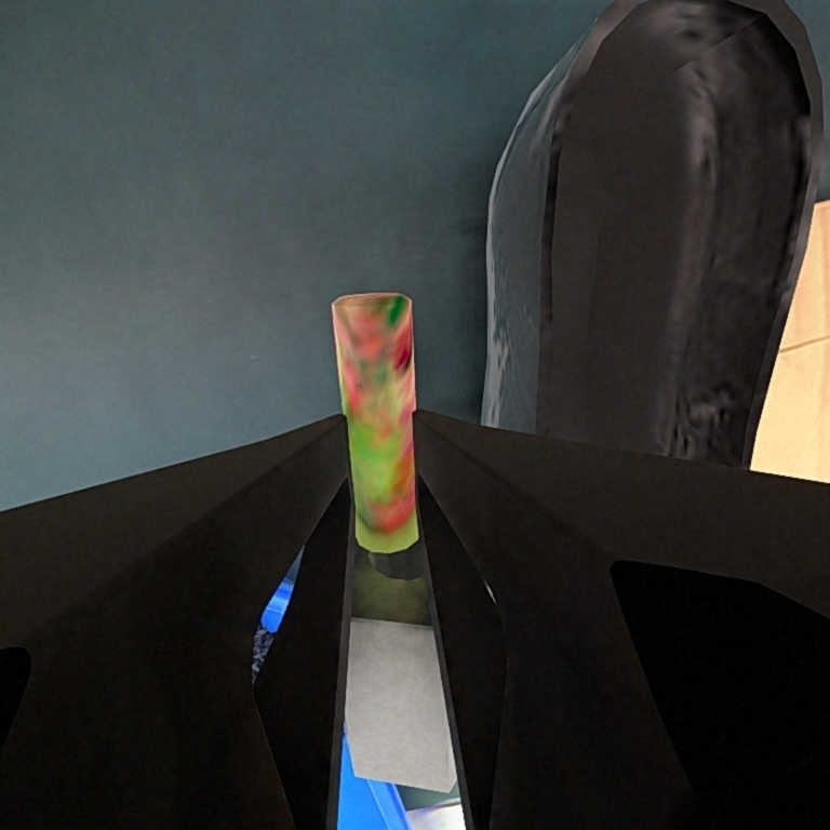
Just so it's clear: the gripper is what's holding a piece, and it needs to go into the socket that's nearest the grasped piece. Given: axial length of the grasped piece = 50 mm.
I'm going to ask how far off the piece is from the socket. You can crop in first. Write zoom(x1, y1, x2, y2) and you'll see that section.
zoom(180, 310, 540, 670)
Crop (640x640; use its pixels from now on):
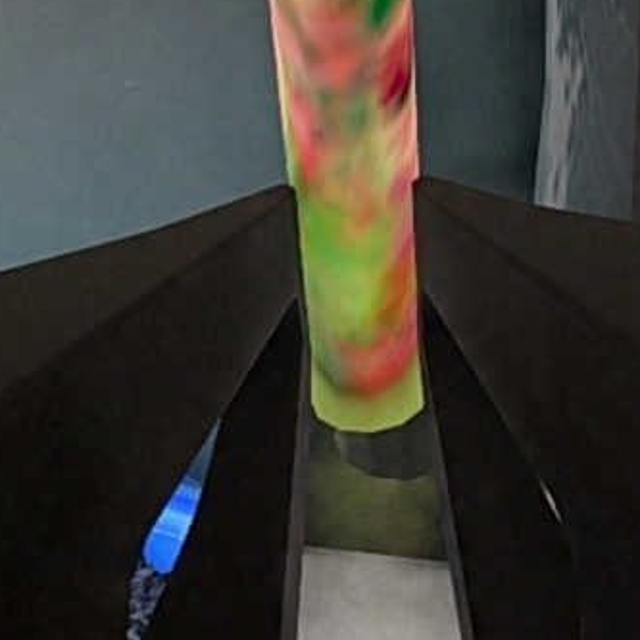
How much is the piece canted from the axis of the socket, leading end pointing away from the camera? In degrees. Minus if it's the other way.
-3
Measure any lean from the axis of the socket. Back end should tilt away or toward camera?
toward
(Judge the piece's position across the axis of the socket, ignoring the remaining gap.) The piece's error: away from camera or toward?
Away from the camera.
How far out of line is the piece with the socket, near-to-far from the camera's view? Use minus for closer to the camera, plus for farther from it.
+1.6 mm
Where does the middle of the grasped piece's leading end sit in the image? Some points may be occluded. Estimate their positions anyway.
[369, 401]
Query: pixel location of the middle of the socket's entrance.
[402, 429]
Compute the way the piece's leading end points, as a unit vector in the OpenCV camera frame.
[0.04, 0.94, 0.35]
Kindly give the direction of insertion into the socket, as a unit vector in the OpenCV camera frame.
[0.03, 0.92, 0.40]
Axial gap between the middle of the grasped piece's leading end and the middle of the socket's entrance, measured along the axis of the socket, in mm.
3.3 mm
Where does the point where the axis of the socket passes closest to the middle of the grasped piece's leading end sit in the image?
[401, 408]
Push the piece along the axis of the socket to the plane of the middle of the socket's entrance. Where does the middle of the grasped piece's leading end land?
[371, 423]
